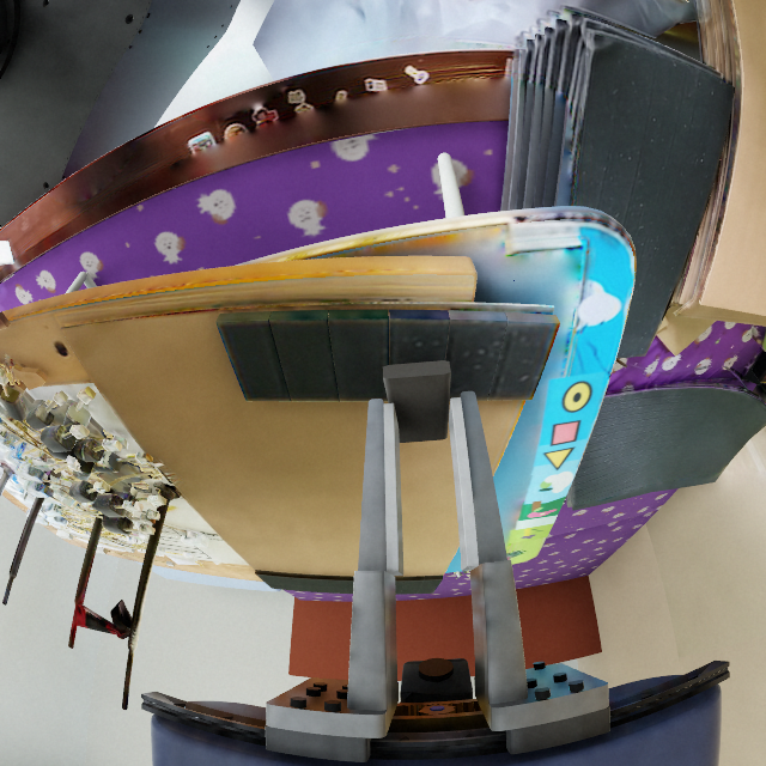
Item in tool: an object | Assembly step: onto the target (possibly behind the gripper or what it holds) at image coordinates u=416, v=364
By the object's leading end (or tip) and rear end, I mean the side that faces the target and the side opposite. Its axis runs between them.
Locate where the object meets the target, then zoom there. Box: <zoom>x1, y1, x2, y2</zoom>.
<zoom>340, 230, 560, 450</zoom>
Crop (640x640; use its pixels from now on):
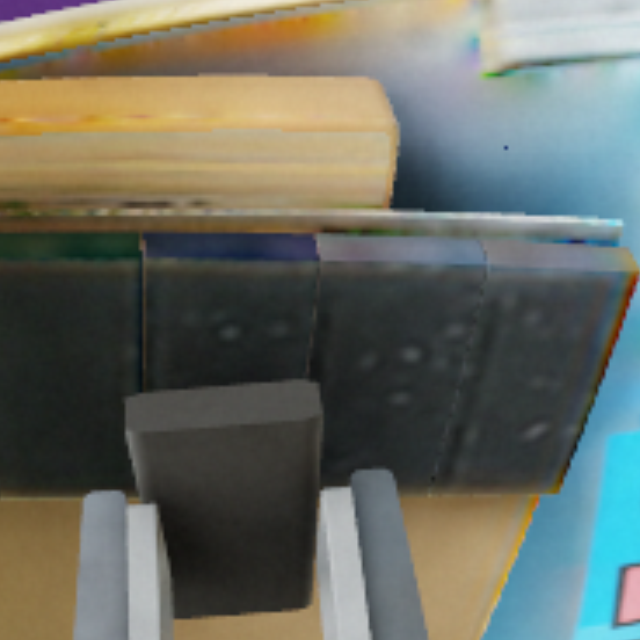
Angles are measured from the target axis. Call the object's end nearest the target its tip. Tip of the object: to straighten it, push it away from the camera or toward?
Away
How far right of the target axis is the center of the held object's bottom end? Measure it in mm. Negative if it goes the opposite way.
-0.3
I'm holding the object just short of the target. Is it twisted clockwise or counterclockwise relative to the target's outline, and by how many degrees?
Counterclockwise, 6.2 degrees.
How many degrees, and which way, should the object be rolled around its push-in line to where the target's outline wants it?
6.2° clockwise.
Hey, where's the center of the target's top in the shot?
(223, 390)
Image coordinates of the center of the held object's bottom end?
(230, 498)
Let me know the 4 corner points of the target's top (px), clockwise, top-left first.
(140, 255), (322, 255), (289, 499), (142, 500)
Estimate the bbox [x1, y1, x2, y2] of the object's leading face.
[124, 377, 317, 587]
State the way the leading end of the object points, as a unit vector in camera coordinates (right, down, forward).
[-0.02, -0.83, 0.56]
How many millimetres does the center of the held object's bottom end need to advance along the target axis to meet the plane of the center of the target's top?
17.3 mm
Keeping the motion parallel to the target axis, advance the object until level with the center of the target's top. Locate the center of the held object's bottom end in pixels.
(221, 390)
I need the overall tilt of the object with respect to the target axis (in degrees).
10.0°
